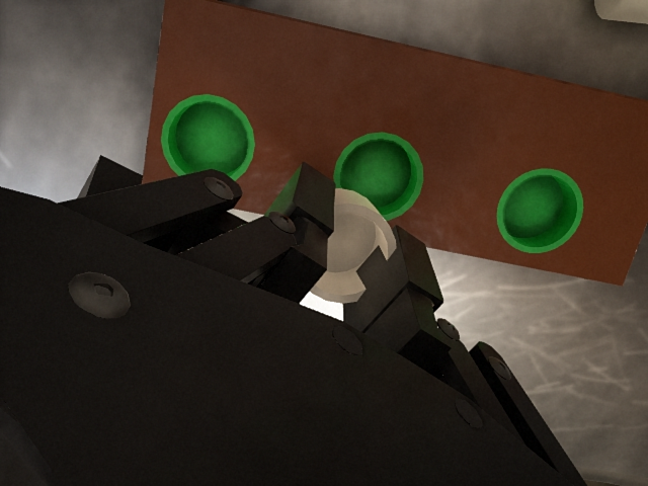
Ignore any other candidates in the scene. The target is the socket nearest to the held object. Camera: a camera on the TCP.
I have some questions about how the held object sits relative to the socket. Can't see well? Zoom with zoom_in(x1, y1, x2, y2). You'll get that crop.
zoom_in(220, 80, 490, 350)
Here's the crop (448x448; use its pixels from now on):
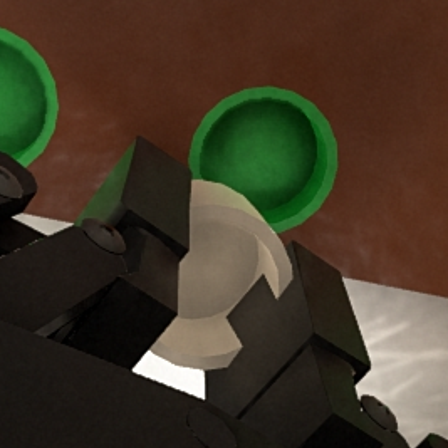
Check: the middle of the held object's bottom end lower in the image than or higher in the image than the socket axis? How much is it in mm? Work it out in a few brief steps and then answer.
Leading end at [192, 253], socket at [263, 162]
Gap along the axis ≈ 30.0 mm
Pushed straight in, it lands at [182, 199]
Its miss has a component of 36.4 px down in the image
Scale that way ≈ 6.49 px/mm
Offset = 36.4 / 6.49 = 5.6 mm
So: Lower, 5.6 mm
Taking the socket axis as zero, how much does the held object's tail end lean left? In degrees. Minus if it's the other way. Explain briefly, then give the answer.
Leading end at [192, 253]
10 mm back along its center line: [203, 278]
If it were straight, that would be at [197, 278]
The difference has a component of 5.9 px right
At about 8.95 px/mm, that's 5.9 / 8.95 = 0.7 mm
Its tail end leans asin(0.7 / 10) = 4° that way, so its leading end points left
So: -4
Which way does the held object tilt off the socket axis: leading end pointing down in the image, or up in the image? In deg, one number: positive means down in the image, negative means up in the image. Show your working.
Leading end at [192, 253]
10 mm back along its center line: [203, 278]
If it were straight, that would be at [197, 278]
The difference has a component of 0.0 px down in the image
At about 8.55 px/mm, that's 0.0 / 8.55 = 0.0 mm
Its tail end leans asin(0.0 / 10) = 0° that way
So: 0
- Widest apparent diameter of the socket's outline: 129 px
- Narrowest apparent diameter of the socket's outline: 124 px
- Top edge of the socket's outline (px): [265, 97]
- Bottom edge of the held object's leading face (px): [192, 326]
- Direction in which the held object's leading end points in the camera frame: [-0.10, -0.29, 0.95]
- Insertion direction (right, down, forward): [-0.03, -0.29, 0.96]
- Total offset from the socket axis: 13.4 mm
